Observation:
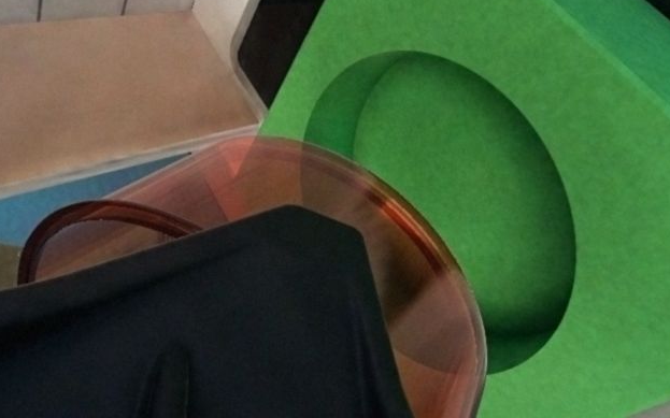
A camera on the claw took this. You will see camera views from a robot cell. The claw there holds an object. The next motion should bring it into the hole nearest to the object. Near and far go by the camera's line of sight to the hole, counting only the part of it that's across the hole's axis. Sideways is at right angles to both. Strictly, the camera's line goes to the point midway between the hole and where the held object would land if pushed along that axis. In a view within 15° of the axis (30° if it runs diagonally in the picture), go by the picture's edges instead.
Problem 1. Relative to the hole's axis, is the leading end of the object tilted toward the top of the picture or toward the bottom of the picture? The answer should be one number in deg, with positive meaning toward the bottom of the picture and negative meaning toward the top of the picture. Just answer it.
-16
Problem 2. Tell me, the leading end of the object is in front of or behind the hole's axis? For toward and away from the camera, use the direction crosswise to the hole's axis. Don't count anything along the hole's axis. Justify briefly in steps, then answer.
Leading end at (302, 301), hole at (407, 216)
Gap along the axis ≈ 36.1 mm
Pushed straight in, it lands at (408, 249)
Its miss has a component of 14.1 px away from the viewer
Scale that way ≈ 2.83 px/mm
Offset = 14.1 / 2.83 = 5.0 mm
So: behind
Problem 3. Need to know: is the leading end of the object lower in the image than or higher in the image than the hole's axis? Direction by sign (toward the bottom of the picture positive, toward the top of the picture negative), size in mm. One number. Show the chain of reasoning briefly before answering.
Leading end at (302, 301), hole at (407, 216)
Gap along the axis ≈ 36.1 mm
Pushed straight in, it lands at (408, 249)
Its miss has a component of 29.8 px toward the bottom of the picture
Scale that way ≈ 4.01 px/mm
Offset = 29.8 / 4.01 = 7.4 mm
So: 7.4
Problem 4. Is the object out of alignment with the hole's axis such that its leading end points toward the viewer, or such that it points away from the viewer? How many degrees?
away, 11°
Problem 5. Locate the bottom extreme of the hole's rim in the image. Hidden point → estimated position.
(488, 374)
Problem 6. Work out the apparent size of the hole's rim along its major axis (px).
343 px
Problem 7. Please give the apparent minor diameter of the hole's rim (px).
252 px
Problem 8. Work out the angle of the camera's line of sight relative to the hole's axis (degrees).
44°
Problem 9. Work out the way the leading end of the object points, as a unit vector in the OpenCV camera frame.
[0.53, -0.38, 0.76]
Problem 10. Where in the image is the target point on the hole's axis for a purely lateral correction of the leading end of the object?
(300, 264)
